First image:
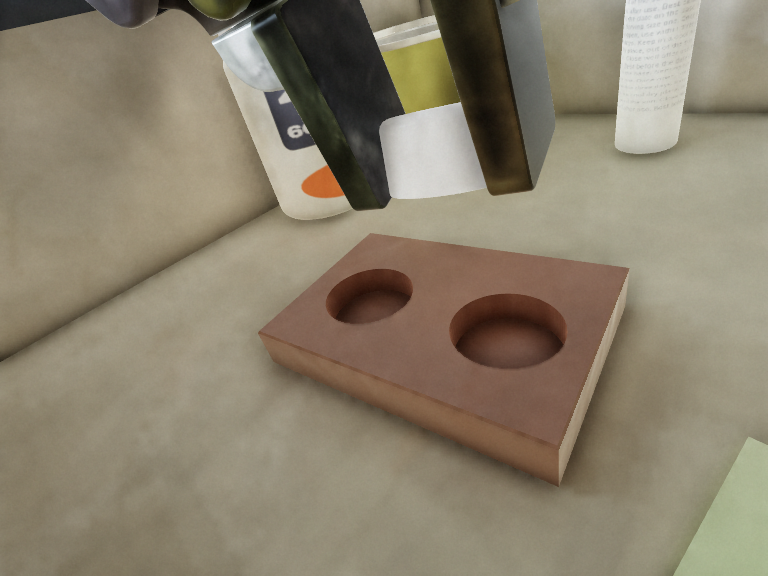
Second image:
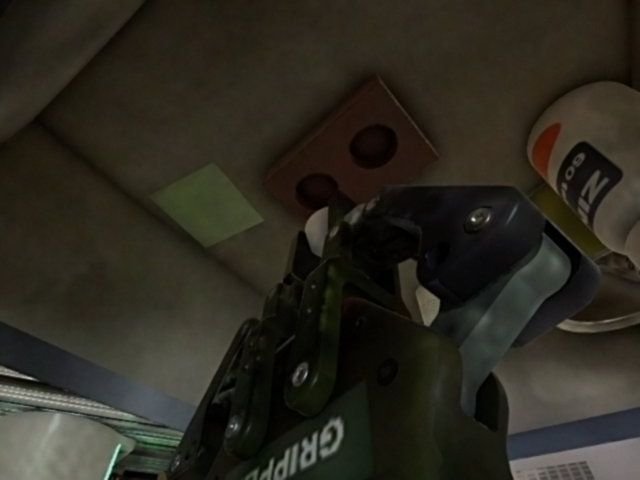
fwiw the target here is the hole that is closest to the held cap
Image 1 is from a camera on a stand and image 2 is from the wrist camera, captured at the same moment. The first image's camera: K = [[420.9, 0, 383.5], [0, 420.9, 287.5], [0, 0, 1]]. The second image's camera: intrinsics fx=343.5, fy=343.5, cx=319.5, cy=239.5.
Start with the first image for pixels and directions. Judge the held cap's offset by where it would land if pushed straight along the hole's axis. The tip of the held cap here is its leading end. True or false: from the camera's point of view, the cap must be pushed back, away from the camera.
False
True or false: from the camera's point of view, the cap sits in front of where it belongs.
False
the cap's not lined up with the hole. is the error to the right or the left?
to the left
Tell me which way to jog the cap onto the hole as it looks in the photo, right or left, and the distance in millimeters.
Right, 7.3 millimeters
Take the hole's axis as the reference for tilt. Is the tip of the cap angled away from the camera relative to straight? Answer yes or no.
no
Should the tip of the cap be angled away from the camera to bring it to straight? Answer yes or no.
yes
